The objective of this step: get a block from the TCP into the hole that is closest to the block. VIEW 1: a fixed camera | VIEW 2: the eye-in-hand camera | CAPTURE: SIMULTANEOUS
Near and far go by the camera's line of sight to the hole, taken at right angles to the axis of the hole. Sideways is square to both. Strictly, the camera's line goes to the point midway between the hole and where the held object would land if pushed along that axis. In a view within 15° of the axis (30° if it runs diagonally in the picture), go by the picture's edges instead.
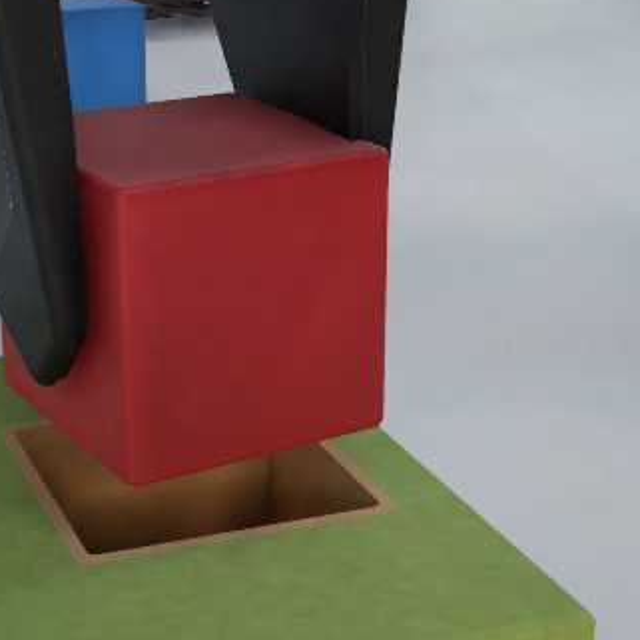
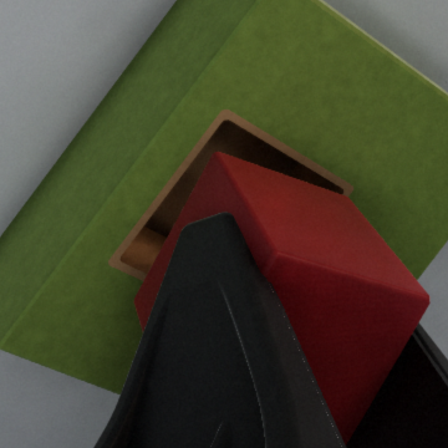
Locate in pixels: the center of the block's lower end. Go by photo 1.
[188, 406]

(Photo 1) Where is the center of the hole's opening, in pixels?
[188, 466]

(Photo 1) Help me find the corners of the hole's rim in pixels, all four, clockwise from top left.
[11, 430], [267, 393], [382, 505], [89, 556]

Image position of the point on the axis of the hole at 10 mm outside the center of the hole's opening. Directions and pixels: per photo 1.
[187, 376]

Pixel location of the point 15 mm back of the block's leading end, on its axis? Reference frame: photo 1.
[186, 267]

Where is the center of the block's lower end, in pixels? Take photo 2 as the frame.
[243, 246]

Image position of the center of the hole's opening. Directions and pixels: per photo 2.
[236, 223]

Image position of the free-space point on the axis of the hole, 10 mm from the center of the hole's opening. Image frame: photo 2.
[253, 257]

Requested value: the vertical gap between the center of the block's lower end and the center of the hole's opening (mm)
6

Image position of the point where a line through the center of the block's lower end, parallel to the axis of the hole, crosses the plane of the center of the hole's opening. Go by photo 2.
[233, 225]

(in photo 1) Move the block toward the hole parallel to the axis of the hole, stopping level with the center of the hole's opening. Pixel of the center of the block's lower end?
[189, 463]

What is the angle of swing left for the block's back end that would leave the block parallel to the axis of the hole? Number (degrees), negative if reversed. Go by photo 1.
0

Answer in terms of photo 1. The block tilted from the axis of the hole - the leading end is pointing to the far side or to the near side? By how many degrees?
0°

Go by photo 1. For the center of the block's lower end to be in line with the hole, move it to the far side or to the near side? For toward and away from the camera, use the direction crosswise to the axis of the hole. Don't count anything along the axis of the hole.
near side

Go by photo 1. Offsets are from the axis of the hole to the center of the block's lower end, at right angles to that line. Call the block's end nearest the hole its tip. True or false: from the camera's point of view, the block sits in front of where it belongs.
False

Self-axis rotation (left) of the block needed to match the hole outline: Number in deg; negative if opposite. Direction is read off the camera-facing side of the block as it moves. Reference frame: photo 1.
10

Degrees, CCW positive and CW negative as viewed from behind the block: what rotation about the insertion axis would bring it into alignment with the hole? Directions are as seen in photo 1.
-10°
